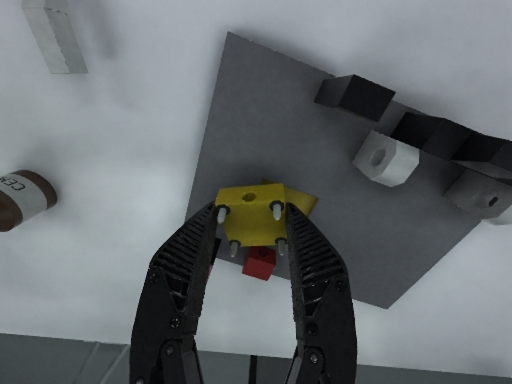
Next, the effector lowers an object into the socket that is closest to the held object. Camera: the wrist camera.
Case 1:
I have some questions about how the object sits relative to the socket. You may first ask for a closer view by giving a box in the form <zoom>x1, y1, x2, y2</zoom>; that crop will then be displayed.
<zoom>170, 80, 360, 270</zoom>
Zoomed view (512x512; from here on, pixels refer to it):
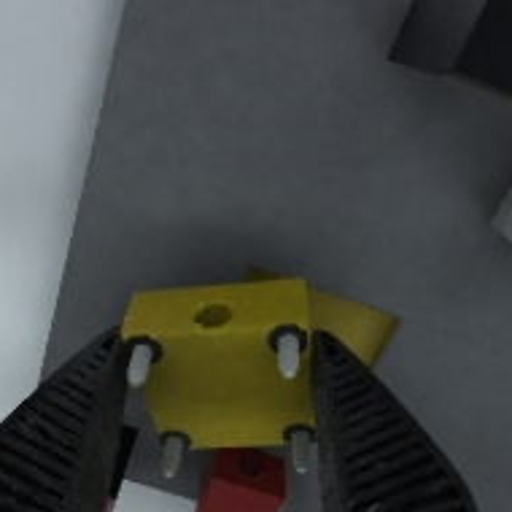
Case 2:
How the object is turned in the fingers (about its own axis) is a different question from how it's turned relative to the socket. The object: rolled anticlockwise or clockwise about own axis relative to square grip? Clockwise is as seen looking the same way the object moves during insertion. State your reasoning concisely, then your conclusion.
Across its leading end, its midline runs from (155, 351) to (310, 340)
Square in the fingers, that would run from (153, 342) to (309, 349)
So it's rolled about 9° anticlockwise
Answer: Anticlockwise
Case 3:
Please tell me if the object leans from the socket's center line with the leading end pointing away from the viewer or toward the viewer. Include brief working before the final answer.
If it were straight, the object would be seen about 32° from end-on
It's seen about 43° from end-on
Its rear end leans 43 - 32 = 11° away from the viewer, so its leading end points toward the viewer
Answer: Toward
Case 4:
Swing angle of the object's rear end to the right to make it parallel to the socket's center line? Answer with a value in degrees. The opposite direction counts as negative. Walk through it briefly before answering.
Leading end at (231, 345)
30 mm back along its center line: (223, 429)
If it were straight, that would be at (223, 410)
The difference has a component of 1.0 px to the left
At about 4.07 px/mm, that's 1.0 / 4.07 = 0.2 mm
Its rear end leans asin(0.2 / 30) = 0° that way
Answer: 0
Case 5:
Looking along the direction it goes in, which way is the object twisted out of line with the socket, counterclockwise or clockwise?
It's twisted 27° counterclockwise out of line.
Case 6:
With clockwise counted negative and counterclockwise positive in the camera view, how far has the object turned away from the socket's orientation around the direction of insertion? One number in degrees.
+27°
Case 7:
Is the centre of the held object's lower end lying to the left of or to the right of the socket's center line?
Left
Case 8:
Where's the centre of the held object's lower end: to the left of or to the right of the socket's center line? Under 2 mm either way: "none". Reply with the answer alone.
Left
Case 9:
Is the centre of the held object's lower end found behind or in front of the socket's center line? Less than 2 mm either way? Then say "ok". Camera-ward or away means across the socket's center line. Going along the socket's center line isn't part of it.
In front
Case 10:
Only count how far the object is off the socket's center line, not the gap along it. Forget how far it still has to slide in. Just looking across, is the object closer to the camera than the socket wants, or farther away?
closer
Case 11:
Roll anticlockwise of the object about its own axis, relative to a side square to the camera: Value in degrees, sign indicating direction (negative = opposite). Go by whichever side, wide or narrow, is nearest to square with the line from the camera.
13
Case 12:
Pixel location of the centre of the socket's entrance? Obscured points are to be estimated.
(296, 357)
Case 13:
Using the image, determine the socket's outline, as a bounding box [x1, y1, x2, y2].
[198, 264, 403, 437]
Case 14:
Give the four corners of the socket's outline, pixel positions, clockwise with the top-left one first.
(249, 264), (403, 318), (335, 437), (198, 393)
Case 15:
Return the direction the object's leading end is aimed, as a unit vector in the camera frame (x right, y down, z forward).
[0.07, -0.62, 0.78]
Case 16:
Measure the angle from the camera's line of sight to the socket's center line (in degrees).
33°
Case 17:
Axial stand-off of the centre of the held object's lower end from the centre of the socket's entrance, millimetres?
6.9 mm
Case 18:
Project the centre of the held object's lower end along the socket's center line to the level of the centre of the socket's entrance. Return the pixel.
(232, 334)
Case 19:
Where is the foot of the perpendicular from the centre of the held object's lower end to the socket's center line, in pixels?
(297, 370)
